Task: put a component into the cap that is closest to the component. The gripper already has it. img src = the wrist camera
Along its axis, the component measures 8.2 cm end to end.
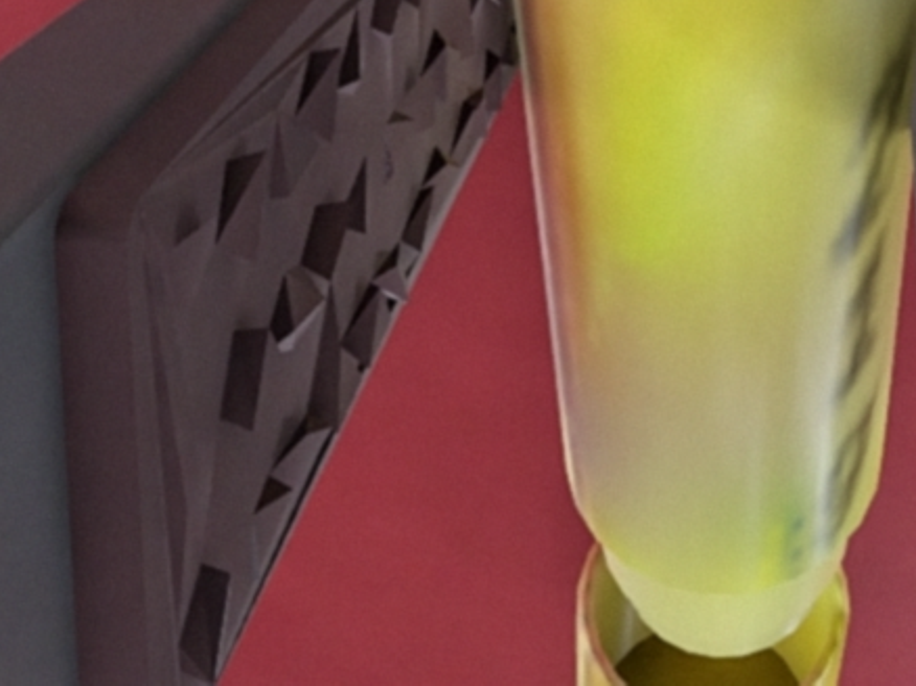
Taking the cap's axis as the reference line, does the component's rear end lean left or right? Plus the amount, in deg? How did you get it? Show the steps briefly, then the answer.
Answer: Leading end at [725, 553]
50 mm back along its center line: [724, 145]
If it were straight, that would be at [766, 133]
The difference has a component of 41.0 px left
At about 15.63 px/mm, that's 41.0 / 15.63 = 2.6 mm
Its rear end leans asin(2.6 / 50) = 3° that way, so its leading end points right
=> 3 deg left

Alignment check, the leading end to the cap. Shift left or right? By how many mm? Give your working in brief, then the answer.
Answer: Leading end at [725, 553], cap at [713, 599]
Gap along the axis ≈ 11.3 mm
Pushed straight in, it lands at [718, 623]
Its miss has a component of 6.7 px right
Scale that way ≈ 11.35 px/mm
Offset = 6.7 / 11.35 = 0.6 mm
=> 0.6 mm left

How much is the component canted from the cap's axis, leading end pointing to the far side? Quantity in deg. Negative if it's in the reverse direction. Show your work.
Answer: If it were straight, the component would be seen about 30° from end-on
It's seen about 29° from end-on
Its rear end leans 30 - 29 = 1° to the near side, so its leading end points to the far side
=> 1

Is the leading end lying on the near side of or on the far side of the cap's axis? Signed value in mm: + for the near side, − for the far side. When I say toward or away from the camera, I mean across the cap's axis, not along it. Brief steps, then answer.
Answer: Leading end at [725, 553], cap at [713, 599]
Gap along the axis ≈ 11.3 mm
Pushed straight in, it lands at [718, 623]
Its miss has a component of 23.4 px to the near side
Scale that way ≈ 11.03 px/mm
Offset = 23.4 / 11.03 = 2.1 mm
=> 2.1

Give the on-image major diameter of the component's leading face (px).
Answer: 207

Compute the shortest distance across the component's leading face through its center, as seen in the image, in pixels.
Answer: 196

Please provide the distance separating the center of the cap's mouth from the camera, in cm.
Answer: 15.4 cm
